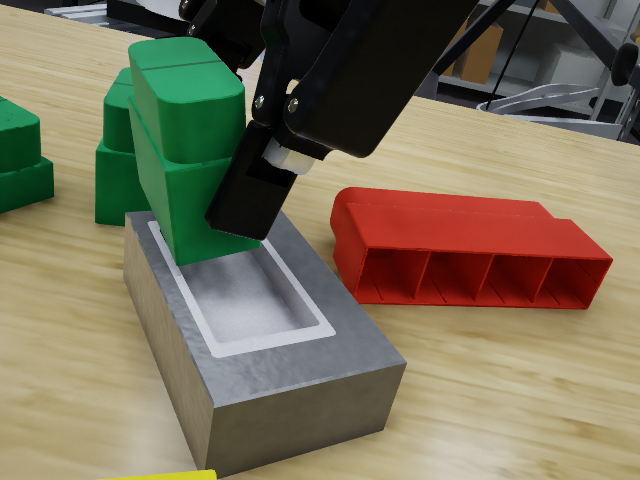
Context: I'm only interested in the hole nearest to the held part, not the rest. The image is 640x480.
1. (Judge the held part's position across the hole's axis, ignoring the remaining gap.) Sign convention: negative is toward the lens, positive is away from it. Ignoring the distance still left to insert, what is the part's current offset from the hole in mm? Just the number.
29.8
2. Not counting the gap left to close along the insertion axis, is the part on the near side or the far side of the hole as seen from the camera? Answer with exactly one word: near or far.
far
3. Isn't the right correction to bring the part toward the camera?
Yes
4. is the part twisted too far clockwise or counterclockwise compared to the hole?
clockwise
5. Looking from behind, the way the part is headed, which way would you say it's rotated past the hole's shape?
Clockwise.
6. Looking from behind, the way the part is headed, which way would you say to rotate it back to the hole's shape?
Counterclockwise.
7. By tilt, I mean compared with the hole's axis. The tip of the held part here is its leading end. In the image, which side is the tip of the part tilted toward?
Right
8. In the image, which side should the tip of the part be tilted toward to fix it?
Left
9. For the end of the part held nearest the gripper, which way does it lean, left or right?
left
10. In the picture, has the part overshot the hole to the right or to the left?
It has overshot to the left.
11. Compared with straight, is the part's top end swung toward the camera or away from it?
The top end is swung toward the camera.
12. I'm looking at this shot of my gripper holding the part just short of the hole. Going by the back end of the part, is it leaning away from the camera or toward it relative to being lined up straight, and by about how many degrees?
Toward the camera, 4°
